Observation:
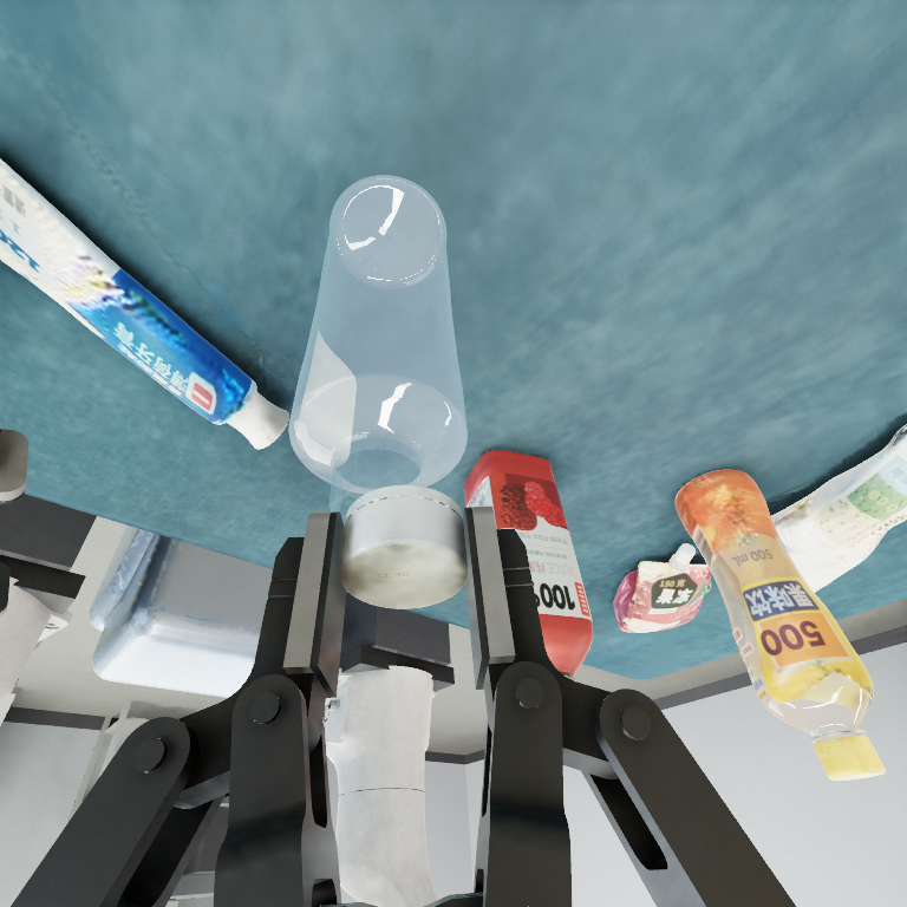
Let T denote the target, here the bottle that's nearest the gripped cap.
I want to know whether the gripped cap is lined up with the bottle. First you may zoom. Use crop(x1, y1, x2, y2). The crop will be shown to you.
crop(310, 380, 560, 630)
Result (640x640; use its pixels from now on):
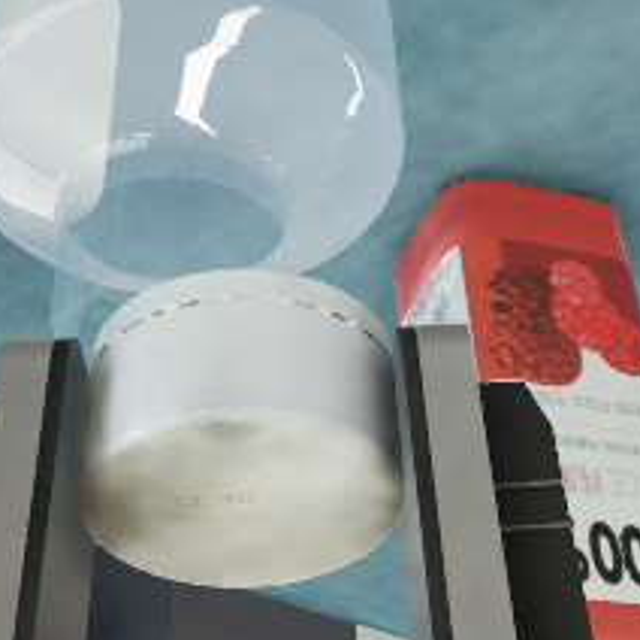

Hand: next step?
Swing the gripped cap's tail end 3° away from the camera, pivoting on its leading end. Shift the gripped cap 0.77 cm left and 0.25 cm away from the camera. Then push it straight on.
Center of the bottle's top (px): (172, 343)
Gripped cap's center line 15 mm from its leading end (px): (243, 491)
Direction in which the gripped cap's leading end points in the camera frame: [-0.06, -0.72, 0.69]
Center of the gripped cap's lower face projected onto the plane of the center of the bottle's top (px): (244, 331)
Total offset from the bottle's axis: 0.81 cm
